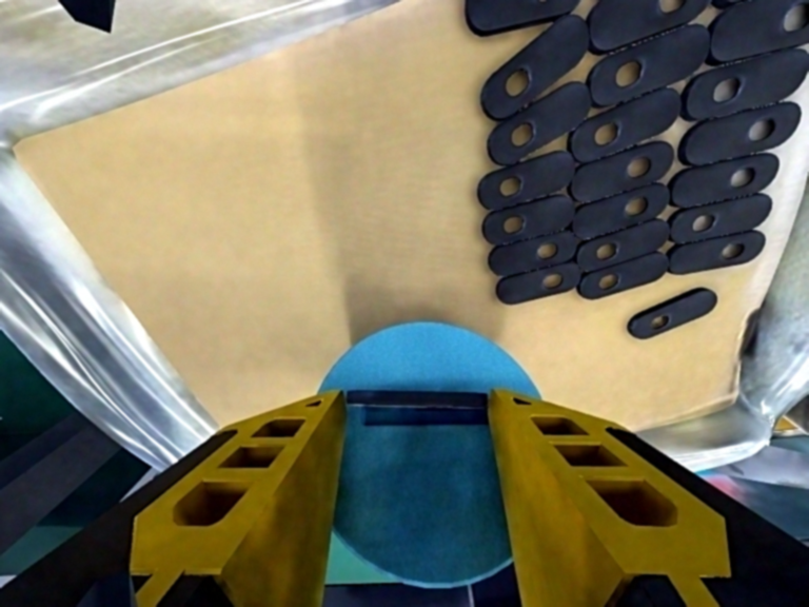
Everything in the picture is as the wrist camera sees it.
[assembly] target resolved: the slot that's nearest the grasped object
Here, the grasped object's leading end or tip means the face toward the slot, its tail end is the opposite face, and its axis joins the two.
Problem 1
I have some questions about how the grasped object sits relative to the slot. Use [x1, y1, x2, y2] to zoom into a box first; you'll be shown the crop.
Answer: [270, 290, 540, 560]
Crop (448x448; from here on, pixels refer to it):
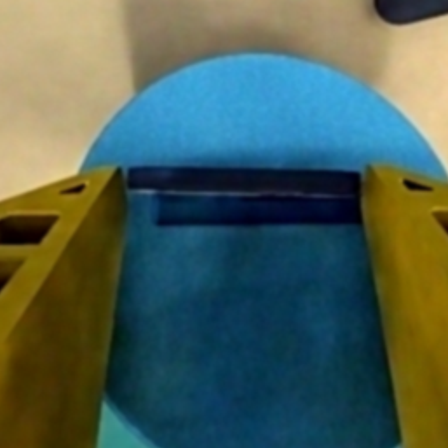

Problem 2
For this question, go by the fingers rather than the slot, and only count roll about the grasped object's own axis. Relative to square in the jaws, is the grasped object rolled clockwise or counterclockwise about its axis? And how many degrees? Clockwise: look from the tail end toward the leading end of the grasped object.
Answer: Clockwise, 1 degree

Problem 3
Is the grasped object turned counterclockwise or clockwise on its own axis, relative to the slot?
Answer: Clockwise

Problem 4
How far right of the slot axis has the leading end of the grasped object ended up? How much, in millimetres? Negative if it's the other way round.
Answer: -4.7

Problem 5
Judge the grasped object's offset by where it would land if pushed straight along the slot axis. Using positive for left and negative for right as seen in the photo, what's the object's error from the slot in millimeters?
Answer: +4.7 mm

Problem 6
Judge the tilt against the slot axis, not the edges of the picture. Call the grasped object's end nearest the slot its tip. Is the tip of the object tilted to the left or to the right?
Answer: The tip is tilted to the left.

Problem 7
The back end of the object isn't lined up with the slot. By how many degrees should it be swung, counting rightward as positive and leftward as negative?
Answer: -2°

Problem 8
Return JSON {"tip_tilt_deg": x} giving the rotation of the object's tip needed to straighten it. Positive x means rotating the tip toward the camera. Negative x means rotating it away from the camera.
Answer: {"tip_tilt_deg": 21}

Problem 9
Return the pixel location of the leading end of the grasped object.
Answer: (242, 185)

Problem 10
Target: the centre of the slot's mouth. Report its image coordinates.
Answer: (261, 203)

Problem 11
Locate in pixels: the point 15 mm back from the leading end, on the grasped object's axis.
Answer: (243, 181)

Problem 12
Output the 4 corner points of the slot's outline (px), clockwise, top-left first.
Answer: (153, 184), (368, 181), (378, 223), (148, 225)

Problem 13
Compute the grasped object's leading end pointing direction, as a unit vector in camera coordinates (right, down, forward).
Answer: [0.03, 0.39, 0.92]

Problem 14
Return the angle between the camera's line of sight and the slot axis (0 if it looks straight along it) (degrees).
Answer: 22 degrees

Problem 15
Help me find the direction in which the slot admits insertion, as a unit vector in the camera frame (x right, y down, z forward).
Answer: [0.03, 0.70, 0.72]

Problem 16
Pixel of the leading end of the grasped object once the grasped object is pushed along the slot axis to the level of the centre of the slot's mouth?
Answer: (242, 202)
